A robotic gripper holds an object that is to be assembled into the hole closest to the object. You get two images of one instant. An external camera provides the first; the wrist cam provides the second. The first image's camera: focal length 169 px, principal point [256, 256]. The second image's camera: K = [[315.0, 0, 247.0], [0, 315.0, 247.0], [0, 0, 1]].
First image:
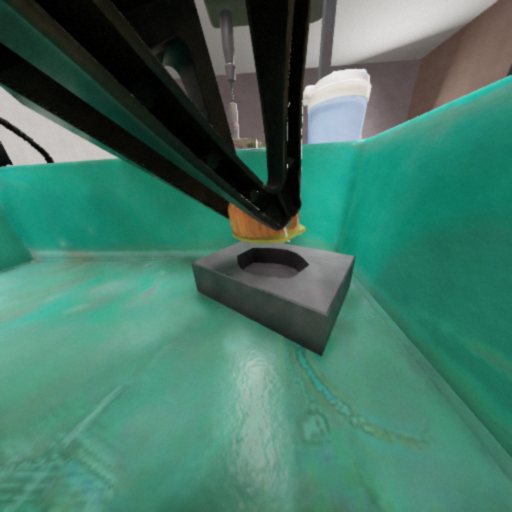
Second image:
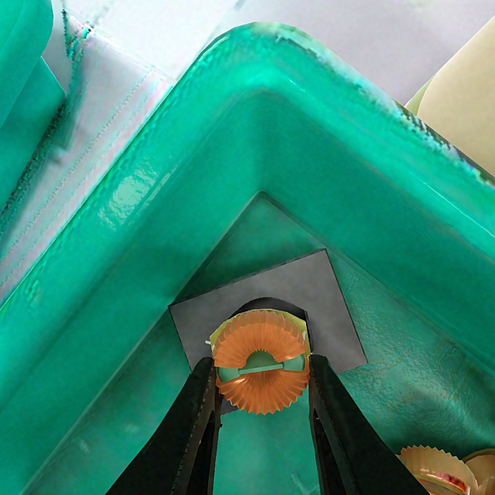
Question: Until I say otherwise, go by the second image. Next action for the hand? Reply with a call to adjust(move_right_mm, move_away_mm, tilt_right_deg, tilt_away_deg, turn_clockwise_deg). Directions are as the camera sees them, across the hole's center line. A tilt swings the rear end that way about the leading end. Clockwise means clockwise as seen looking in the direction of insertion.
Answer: adjust(3.2, 0.0, 2, -5, 0)
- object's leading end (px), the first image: [265, 232]
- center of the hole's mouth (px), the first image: [270, 259]
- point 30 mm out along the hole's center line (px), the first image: [269, 194]
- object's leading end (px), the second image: [259, 349]
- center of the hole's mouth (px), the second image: [267, 337]
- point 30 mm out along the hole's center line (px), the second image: [271, 366]
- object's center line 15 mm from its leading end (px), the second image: [259, 369]
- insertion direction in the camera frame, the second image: [0.02, 0.01, 1.00]
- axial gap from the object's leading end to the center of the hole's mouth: 13.2 mm
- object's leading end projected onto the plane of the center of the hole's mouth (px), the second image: [259, 338]
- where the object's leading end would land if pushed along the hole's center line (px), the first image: [266, 258]
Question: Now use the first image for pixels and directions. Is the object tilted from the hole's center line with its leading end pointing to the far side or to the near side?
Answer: far side
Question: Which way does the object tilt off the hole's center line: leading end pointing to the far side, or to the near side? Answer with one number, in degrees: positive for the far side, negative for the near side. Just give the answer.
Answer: 2
